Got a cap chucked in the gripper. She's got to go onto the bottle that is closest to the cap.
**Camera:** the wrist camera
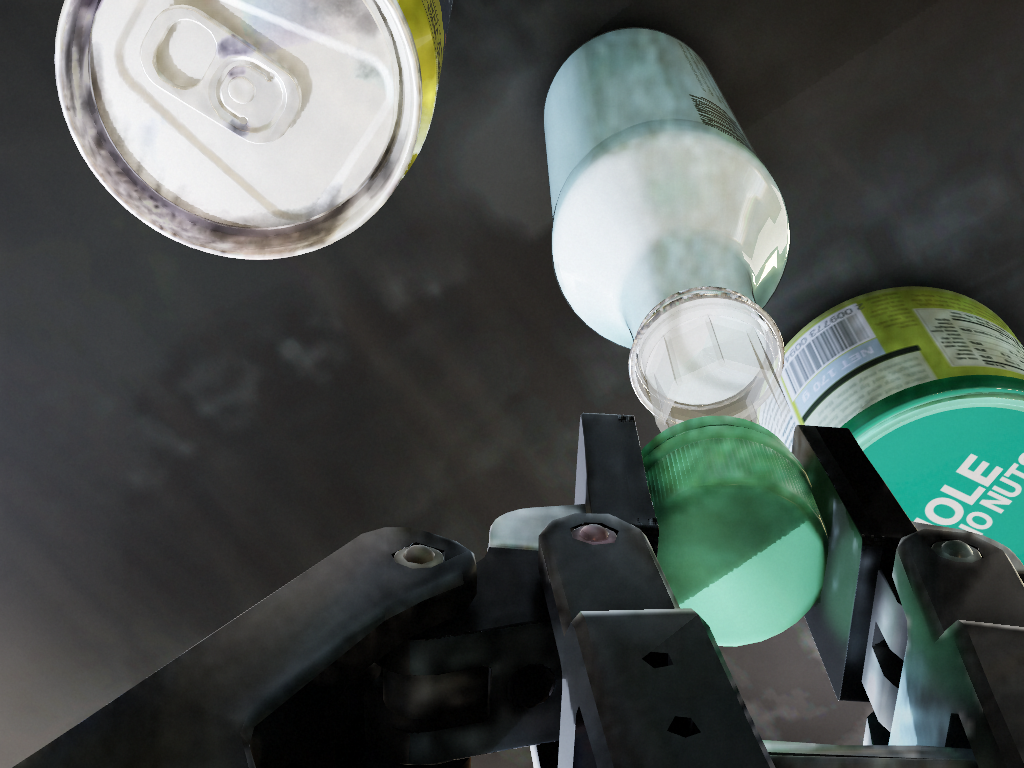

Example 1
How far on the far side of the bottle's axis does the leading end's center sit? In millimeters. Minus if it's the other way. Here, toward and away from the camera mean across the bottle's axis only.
-2.3
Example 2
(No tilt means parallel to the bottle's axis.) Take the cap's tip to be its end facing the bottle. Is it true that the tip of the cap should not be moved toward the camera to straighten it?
No
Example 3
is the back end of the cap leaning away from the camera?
no
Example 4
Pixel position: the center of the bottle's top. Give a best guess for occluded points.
(723, 417)
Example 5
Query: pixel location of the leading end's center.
(712, 495)
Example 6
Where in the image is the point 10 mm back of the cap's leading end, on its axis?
(722, 531)
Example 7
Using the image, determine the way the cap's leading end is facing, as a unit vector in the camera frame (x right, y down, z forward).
[0.02, -0.40, 0.92]
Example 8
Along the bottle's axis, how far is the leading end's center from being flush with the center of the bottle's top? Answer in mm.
22.1 mm
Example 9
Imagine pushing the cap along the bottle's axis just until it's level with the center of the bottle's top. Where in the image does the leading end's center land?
(690, 413)
